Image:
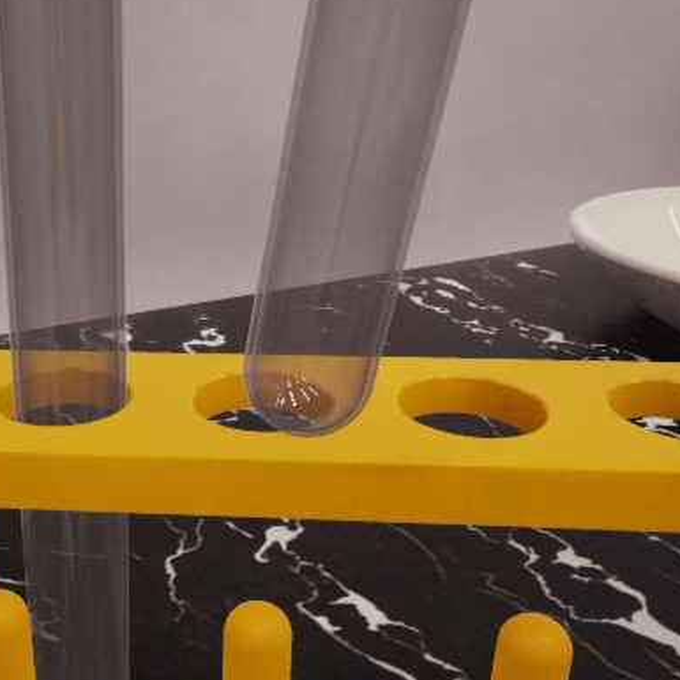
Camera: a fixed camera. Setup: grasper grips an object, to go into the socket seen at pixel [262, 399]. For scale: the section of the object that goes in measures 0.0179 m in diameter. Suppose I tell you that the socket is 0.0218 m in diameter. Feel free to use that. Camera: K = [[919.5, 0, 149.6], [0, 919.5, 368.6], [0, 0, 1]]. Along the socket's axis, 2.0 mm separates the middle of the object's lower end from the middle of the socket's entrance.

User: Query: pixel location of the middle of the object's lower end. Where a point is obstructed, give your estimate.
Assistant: [295, 427]

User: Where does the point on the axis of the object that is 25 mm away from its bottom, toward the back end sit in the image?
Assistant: [331, 264]

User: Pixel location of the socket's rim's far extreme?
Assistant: [264, 371]

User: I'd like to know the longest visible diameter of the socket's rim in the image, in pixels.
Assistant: 141

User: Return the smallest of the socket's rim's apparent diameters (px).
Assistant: 59

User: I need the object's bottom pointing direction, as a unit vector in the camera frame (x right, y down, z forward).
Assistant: [-0.11, 0.88, 0.46]

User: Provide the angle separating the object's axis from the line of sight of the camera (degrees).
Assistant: 60.8

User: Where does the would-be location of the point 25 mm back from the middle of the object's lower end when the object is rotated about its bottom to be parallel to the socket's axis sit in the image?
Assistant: [303, 258]

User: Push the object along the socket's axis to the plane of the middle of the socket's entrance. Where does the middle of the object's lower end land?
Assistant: [295, 440]

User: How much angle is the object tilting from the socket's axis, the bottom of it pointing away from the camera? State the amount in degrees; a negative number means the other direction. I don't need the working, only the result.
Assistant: 3.0

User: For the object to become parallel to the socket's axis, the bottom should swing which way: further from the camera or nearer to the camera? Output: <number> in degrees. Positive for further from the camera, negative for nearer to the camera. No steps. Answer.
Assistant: -3.0

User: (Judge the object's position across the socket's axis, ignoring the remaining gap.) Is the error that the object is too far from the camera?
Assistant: No

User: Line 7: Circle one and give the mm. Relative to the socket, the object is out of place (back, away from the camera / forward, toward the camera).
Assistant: Forward, toward the camera, 13.4 mm

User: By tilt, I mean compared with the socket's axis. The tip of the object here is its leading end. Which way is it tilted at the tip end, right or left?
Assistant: left
